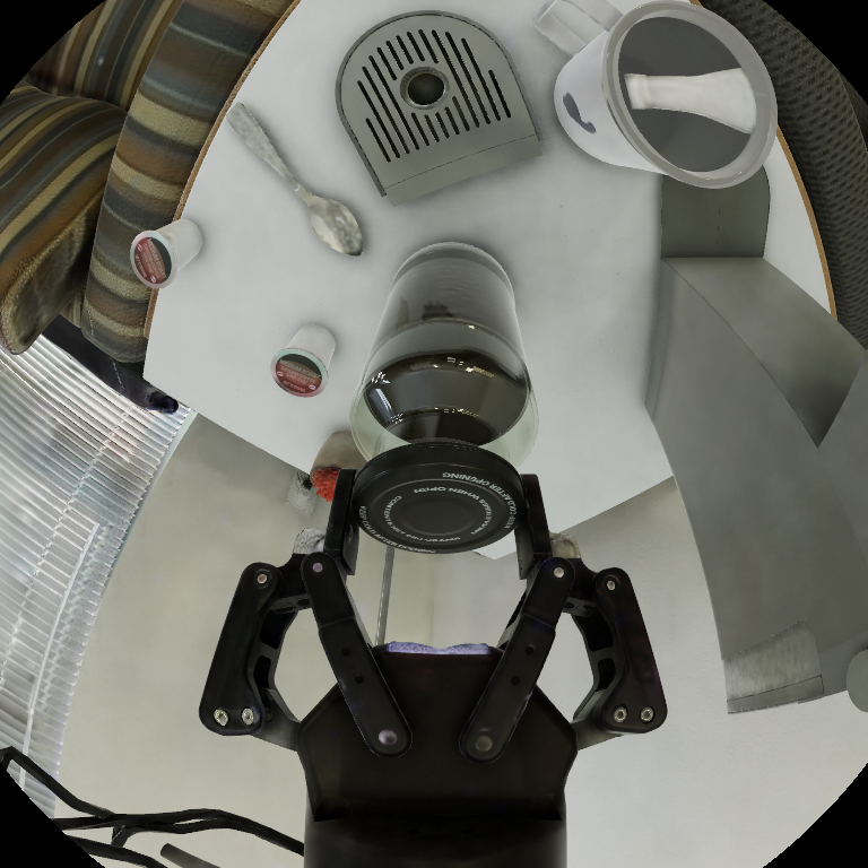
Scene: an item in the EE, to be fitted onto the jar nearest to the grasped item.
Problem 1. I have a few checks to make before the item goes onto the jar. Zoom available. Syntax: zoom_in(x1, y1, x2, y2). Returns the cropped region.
zoom_in(290, 350, 570, 630)
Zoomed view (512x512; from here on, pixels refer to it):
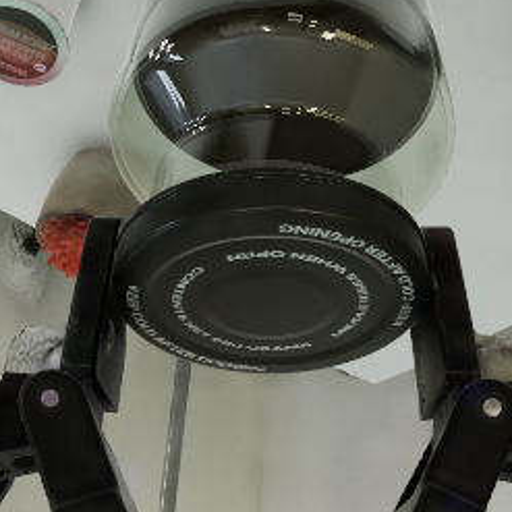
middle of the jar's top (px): [273, 248]
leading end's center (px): [270, 270]
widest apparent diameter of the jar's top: 263 px
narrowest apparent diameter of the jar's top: 155 px
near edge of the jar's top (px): [279, 158]
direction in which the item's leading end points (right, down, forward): [0.01, -0.73, 0.68]
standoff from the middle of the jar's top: 9.1 mm
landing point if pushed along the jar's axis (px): [272, 236]
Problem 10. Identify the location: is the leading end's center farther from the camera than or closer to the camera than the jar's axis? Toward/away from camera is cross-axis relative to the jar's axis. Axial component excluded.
closer
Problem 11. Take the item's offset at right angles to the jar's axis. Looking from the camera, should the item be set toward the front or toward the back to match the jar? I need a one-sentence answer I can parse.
It should be set toward the back.
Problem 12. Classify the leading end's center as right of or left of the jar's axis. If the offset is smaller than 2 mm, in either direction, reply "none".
none
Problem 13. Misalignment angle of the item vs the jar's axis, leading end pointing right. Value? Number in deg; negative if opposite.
-3.3
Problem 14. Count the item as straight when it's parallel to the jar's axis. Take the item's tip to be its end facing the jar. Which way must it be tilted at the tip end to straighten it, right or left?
right
